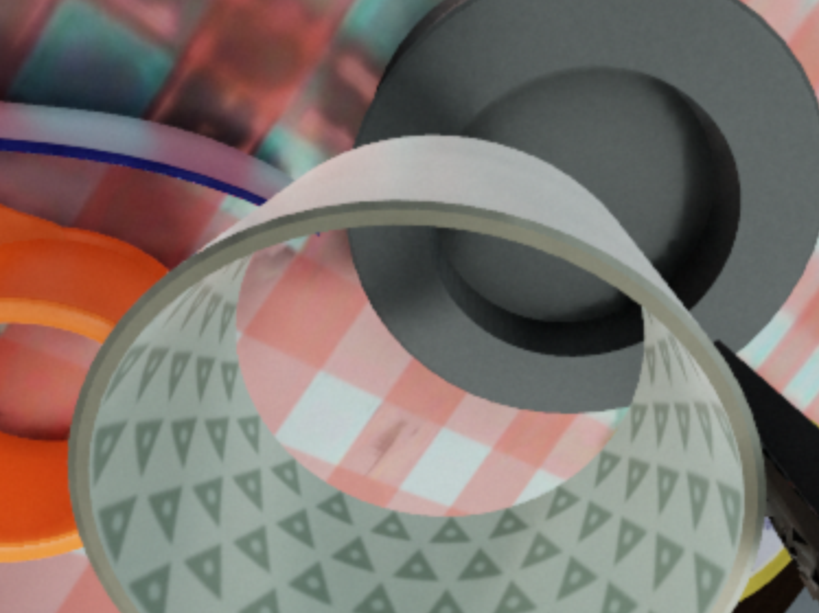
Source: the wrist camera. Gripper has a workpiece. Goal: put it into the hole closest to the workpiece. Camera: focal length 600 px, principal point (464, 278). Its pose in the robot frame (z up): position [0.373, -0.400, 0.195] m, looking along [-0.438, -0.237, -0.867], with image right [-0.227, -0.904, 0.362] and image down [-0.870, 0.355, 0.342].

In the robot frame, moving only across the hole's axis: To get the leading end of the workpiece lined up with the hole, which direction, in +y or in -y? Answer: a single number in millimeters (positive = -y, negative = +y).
31.7
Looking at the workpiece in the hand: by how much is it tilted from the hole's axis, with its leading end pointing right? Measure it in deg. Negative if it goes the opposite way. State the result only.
-1
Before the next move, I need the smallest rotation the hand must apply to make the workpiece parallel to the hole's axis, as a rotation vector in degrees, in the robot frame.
[-1, -5, 2]
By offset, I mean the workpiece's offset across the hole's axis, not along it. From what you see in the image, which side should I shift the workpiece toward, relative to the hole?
The right
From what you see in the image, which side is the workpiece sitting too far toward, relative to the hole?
The left
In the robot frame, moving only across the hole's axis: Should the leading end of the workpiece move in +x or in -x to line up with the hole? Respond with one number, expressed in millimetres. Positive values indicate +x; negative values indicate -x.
-6.6
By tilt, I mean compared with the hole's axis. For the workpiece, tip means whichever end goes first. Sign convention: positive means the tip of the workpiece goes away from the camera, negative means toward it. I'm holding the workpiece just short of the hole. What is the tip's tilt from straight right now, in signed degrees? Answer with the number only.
6
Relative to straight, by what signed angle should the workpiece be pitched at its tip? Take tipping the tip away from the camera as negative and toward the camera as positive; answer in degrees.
+6°
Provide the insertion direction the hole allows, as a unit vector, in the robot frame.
[0.00, -0.40, -0.92]
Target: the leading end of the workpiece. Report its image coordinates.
(438, 355)
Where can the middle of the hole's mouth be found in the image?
(581, 228)
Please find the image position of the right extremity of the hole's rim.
(740, 206)
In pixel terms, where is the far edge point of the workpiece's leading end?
(472, 523)
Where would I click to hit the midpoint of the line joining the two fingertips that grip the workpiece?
(510, 511)
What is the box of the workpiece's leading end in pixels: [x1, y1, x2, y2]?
[223, 135, 657, 525]
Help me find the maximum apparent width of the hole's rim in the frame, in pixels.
318
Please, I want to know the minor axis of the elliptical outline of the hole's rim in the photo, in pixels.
284
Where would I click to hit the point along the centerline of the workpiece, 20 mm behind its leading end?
(430, 417)
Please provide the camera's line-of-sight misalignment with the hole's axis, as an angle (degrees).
24
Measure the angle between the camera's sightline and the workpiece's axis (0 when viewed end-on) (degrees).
29
